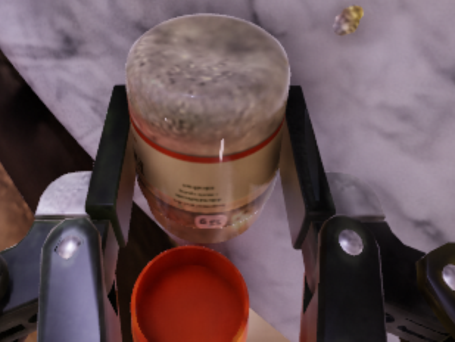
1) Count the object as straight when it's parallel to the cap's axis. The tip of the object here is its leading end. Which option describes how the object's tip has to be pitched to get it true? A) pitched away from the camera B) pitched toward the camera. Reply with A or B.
B
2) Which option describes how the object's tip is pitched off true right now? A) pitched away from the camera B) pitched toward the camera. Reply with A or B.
A
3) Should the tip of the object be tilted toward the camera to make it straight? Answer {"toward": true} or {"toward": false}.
{"toward": true}
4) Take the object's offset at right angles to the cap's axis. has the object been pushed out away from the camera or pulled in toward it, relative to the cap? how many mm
pulled in toward the camera, 2.4 mm
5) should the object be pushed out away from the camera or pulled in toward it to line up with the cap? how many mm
pushed out away from the camera, 2.4 mm
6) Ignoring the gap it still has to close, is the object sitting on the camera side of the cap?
Yes
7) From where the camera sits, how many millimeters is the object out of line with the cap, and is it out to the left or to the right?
5.2 mm, to the right
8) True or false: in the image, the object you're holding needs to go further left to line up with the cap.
True
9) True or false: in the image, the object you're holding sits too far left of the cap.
False
